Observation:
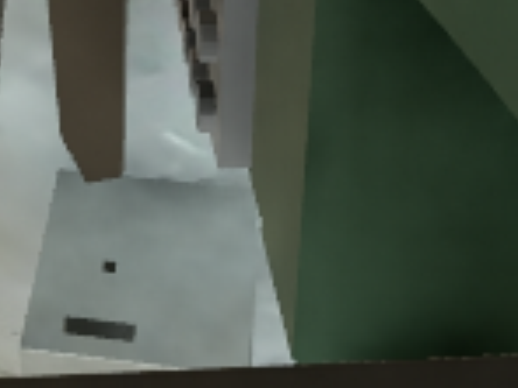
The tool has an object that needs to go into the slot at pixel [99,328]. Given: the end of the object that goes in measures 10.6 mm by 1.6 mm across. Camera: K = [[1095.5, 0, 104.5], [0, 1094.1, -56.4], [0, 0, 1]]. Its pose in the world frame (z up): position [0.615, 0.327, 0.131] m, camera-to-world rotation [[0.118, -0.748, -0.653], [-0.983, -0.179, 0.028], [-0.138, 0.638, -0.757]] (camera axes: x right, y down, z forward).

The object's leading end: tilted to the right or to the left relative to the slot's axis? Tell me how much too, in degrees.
0 degrees
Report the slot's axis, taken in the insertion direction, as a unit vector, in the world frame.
[-0.99, -0.14, 0.00]
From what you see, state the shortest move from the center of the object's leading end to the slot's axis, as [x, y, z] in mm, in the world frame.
[0.2, -1.8, 9.8]
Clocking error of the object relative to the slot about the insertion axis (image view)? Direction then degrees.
CW 11 deg
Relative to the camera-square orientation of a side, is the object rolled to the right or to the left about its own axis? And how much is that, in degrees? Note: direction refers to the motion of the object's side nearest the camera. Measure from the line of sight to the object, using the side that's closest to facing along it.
Left, 21 degrees
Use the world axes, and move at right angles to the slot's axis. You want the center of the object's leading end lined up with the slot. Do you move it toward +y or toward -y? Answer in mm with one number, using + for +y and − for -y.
-2
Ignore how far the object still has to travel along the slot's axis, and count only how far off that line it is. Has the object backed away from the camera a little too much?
Yes
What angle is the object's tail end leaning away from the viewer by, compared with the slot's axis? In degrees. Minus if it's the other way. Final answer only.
1
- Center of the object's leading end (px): (92, 181)
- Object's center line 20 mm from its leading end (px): (89, 95)
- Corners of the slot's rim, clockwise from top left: (65, 315), (136, 324), (134, 342), (61, 333)
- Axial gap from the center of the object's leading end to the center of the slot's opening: 27 mm
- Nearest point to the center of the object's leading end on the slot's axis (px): (95, 233)
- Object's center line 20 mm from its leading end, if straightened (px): (89, 97)
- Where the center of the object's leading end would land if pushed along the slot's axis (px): (97, 277)
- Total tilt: 1 degree
